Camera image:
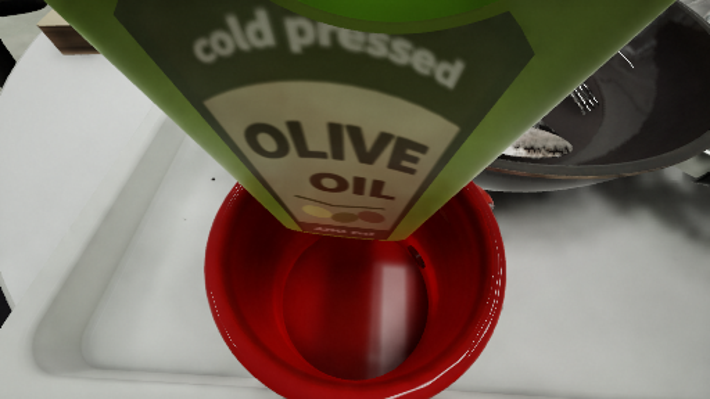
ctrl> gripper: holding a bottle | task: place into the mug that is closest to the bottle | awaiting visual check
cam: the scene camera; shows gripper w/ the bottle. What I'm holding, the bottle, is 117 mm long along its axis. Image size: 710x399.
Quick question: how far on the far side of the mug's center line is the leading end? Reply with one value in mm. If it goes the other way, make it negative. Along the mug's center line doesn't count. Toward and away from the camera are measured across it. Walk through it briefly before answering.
Leading end at (350, 192), mug at (354, 231)
Gap along the axis ≈ 5.3 mm
Pushed straight in, it lands at (350, 201)
Its miss has a component of 29.8 px farther from the camera
Scale that way ≈ 2.73 px/mm
Offset = 29.8 / 2.73 = 10.9 mm
Answer: +10.9

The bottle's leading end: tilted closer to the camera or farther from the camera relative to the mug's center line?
Farther

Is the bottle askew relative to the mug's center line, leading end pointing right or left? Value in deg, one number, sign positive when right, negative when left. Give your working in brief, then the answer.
Leading end at (350, 192)
50 mm back along its center line: (349, 84)
If it were straight, that would be at (347, 22)
The difference has a component of 2.4 px right
At about 6.44 px/mm, that's 2.4 / 6.44 = 0.4 mm
Its top leans asin(0.4 / 50) = 0° that way
Answer: 0

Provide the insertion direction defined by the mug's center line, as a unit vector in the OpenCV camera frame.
[-0.01, 0.54, 0.84]
